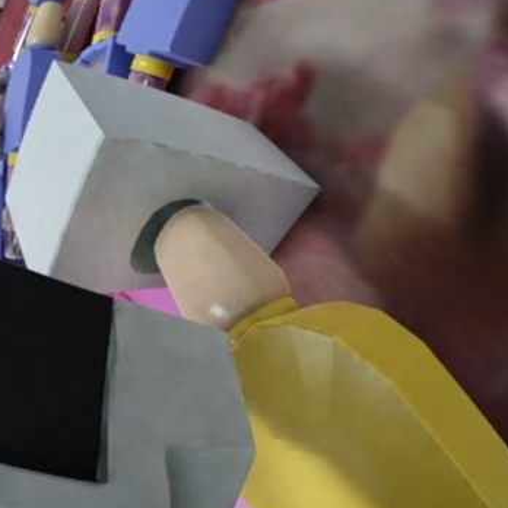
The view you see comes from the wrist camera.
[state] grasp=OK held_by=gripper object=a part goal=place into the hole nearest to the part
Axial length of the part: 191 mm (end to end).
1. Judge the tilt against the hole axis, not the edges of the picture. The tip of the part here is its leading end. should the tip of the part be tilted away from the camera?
yes
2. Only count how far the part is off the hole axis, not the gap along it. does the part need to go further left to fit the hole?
yes
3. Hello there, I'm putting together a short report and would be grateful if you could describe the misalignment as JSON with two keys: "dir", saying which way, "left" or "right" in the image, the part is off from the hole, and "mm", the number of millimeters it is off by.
{"dir": "right", "mm": 4.0}
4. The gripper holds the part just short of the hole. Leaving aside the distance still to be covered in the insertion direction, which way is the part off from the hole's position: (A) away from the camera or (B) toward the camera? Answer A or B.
B
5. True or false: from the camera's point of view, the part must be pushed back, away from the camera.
True
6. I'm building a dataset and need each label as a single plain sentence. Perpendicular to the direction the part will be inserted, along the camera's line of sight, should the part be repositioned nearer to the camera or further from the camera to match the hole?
It should be repositioned further from the camera.
